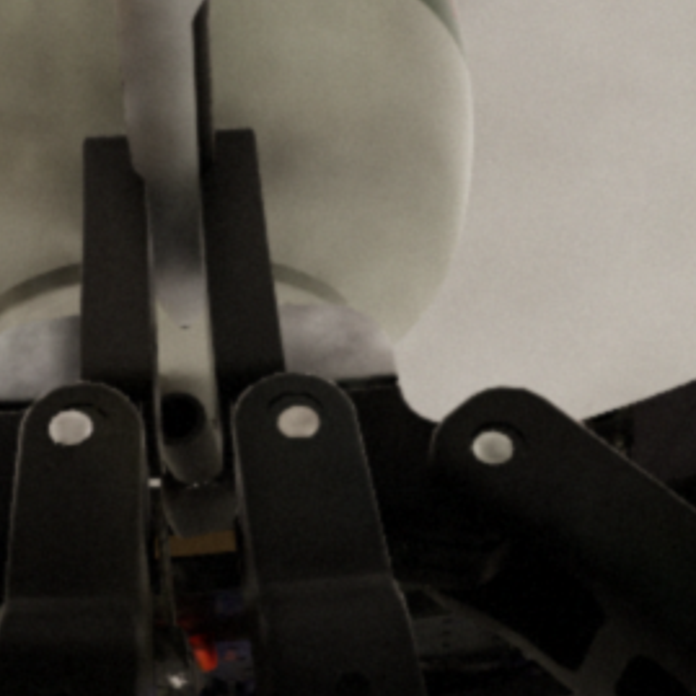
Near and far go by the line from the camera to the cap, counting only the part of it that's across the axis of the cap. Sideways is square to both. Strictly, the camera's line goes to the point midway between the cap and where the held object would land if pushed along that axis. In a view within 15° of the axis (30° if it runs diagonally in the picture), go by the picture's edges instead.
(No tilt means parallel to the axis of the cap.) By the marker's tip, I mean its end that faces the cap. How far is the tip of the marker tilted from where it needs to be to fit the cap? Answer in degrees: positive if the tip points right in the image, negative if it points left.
-8.6°

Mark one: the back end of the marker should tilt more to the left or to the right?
left

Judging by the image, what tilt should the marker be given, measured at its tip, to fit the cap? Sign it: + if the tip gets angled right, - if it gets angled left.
8.6°

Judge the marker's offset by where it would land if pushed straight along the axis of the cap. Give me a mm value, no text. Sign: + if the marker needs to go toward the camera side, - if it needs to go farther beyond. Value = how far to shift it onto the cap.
-4

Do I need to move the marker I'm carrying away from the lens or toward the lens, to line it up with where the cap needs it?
I need to move it away from the lens.

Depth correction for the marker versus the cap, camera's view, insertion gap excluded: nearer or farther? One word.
farther

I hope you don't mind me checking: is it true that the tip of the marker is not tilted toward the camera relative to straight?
Yes

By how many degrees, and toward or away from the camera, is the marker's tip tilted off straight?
3.9 degrees, away from the camera.

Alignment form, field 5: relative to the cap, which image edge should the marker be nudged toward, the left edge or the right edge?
Left edge

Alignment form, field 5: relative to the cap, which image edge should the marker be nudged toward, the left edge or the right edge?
Left edge

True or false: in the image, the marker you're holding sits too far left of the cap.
False
